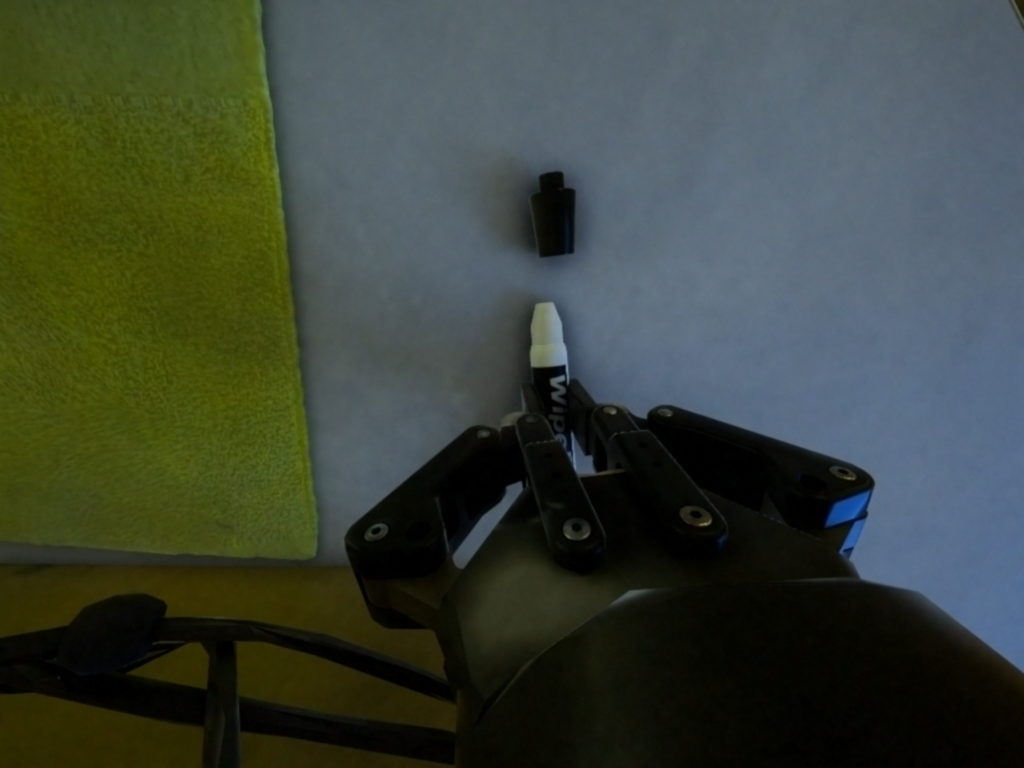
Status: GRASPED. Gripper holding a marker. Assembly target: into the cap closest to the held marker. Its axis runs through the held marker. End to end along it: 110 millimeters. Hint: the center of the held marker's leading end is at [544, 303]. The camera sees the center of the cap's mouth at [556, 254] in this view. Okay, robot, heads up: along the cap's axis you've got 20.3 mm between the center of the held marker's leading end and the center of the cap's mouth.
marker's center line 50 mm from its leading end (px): [552, 409]
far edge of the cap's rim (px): [556, 254]
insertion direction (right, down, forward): [-0.12, -0.93, -0.34]
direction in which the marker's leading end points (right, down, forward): [-0.09, -0.99, -0.14]
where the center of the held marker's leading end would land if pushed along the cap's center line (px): [540, 256]
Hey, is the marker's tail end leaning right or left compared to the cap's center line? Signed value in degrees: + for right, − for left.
0
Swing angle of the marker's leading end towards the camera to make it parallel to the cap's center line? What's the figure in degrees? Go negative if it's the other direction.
12
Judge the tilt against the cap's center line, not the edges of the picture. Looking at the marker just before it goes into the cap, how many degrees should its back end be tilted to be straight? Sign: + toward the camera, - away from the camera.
-12°
